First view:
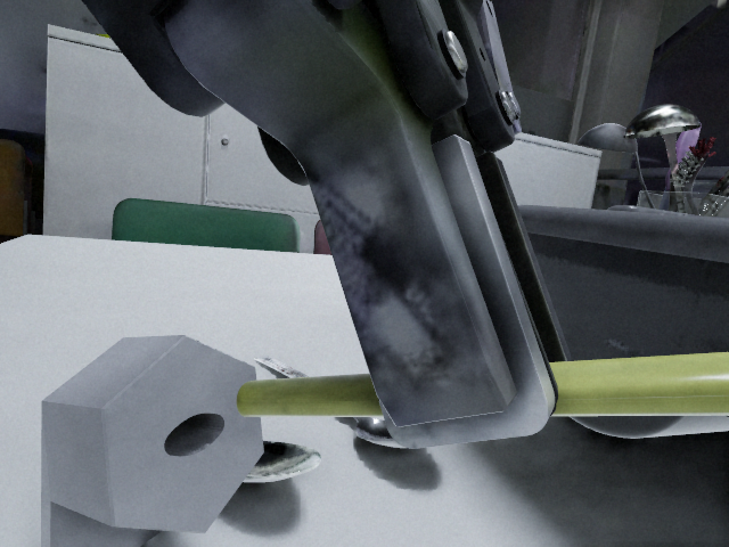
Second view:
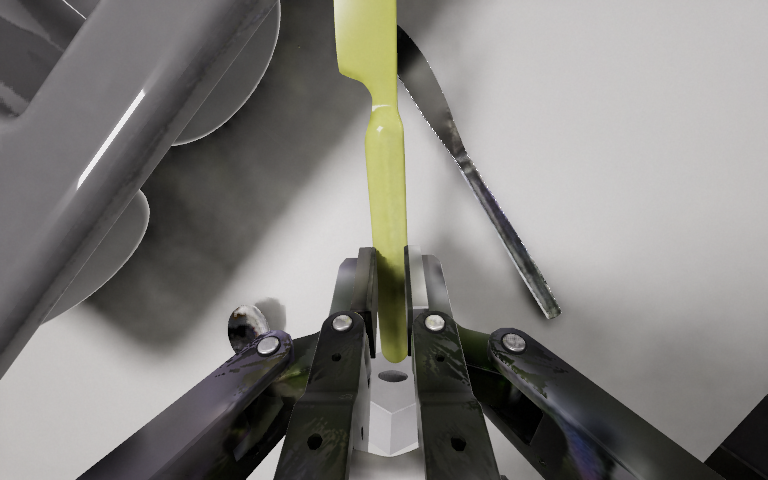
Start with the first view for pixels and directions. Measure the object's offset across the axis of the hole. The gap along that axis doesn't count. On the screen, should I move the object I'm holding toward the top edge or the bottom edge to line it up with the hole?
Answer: bottom

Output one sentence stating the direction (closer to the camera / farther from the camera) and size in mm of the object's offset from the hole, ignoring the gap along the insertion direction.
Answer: The object is 4.2 mm closer to the camera.

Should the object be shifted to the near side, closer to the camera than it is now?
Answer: No

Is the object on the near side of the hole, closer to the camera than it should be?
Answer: Yes

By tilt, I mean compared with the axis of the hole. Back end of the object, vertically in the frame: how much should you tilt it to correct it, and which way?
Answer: 5°, down

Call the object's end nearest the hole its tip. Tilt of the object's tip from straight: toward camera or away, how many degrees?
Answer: Toward, 3°
